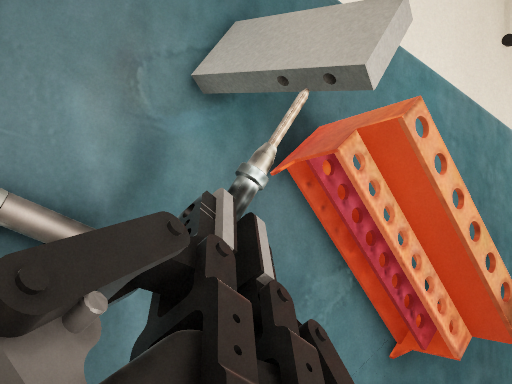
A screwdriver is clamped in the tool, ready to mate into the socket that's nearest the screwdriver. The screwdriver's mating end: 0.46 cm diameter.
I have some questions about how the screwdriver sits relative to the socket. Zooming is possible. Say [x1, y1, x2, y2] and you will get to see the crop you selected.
[260, 40, 360, 140]
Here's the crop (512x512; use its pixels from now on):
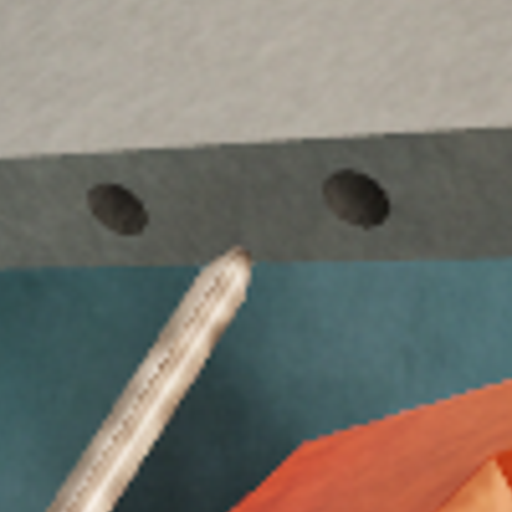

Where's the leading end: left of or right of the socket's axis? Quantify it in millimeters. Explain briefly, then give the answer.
Leading end at (242, 254), socket at (356, 199)
Gap along the axis ≈ 9.4 mm
Pushed straight in, it lands at (286, 186)
Its miss has a component of 66.2 px left
Scale that way ≈ 10.94 px/mm
Offset = 66.2 / 10.94 = 6.1 mm
So: Left, 6.1 mm

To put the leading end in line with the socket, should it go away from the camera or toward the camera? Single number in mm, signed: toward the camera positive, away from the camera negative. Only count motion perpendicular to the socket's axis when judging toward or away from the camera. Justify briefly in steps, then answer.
Leading end at (242, 254), socket at (356, 199)
Gap along the axis ≈ 9.4 mm
Pushed straight in, it lands at (286, 186)
Its miss has a component of 27.3 px away from the camera
Scale that way ≈ 7.66 px/mm
Offset = 27.3 / 7.66 = 3.6 mm
So: +3.6

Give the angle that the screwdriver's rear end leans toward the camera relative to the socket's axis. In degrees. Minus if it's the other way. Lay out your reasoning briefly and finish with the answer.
If it were straight, the screwdriver would be seen about 50° from end-on
It's seen about 58° from end-on
Its rear end leans 58 - 50 = 8° away from the camera, so its leading end points toward the camera
So: -8

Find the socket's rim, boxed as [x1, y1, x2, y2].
[322, 169, 390, 228]

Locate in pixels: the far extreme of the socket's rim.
(342, 220)

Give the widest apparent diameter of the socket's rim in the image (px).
72 px

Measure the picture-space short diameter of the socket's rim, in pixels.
51 px

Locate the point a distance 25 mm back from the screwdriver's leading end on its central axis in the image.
(106, 466)

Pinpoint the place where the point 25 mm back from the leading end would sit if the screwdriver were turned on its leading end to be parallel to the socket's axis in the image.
(115, 450)

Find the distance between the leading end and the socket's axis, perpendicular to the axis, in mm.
7.0 mm
